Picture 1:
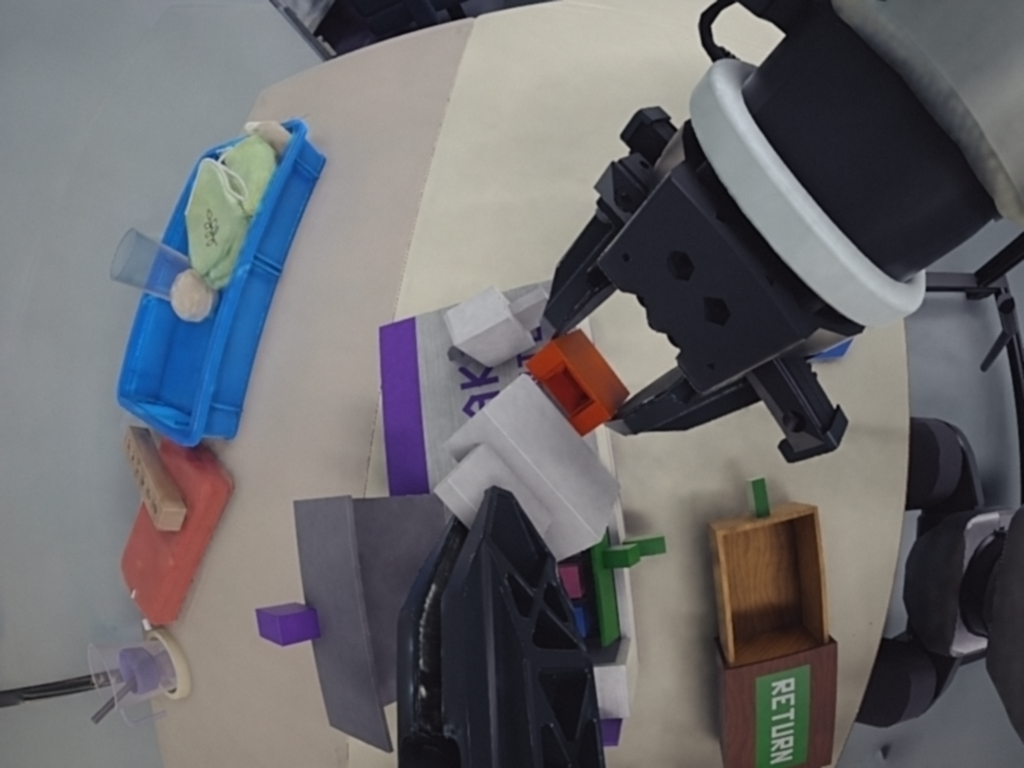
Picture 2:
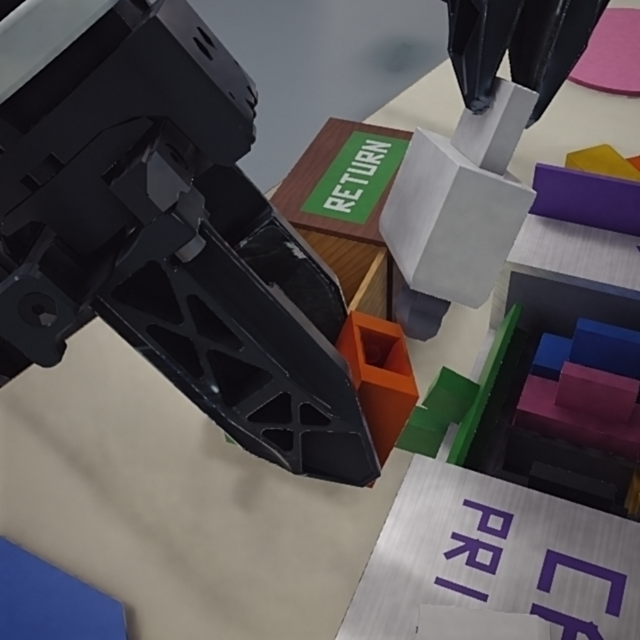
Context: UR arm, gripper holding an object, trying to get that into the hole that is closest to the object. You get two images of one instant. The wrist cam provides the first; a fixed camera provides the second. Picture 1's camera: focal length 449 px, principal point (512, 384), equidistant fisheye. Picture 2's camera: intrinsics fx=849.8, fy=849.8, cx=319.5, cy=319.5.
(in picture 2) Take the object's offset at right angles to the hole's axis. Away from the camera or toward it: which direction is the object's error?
Away from the camera.
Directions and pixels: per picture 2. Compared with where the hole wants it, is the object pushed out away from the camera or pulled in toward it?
Pushed out
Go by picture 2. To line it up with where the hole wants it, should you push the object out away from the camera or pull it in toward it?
Pull in
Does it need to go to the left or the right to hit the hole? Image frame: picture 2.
left
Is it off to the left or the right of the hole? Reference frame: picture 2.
right
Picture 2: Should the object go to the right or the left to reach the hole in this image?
The left
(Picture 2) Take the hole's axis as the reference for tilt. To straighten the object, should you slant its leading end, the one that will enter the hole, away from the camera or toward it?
away
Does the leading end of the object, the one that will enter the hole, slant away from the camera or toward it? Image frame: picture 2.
toward
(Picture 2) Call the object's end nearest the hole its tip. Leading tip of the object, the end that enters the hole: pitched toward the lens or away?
Toward the lens
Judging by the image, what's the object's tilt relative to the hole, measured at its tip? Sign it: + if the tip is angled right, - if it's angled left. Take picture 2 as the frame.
3.1°
